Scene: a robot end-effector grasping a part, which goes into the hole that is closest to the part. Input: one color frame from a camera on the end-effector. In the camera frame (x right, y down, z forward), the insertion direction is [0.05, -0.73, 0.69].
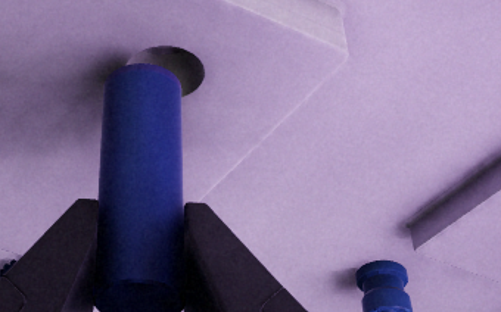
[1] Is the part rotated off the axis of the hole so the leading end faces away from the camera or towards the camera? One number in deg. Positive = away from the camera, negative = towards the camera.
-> -1
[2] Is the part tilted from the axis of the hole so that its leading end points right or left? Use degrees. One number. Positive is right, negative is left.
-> 0
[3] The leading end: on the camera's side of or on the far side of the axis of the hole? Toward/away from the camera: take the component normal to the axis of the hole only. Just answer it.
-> camera's side
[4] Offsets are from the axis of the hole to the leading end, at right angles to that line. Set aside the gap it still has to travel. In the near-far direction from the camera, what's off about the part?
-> It's too near the camera.
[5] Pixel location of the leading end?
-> [142, 87]
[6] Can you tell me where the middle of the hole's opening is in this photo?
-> [164, 74]
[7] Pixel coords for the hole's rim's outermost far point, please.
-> [163, 100]
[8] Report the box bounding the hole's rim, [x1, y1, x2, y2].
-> [124, 46, 204, 100]
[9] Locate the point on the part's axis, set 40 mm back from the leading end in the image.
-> [138, 257]
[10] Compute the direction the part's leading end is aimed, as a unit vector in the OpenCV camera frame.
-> [0.06, -0.74, 0.67]
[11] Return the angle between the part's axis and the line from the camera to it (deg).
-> 49°
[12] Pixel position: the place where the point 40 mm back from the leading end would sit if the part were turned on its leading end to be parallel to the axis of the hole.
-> [140, 254]
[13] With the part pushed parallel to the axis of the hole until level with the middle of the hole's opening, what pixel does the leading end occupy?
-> [142, 64]
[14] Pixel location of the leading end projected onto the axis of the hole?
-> [164, 97]
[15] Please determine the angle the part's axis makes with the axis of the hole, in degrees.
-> 1°
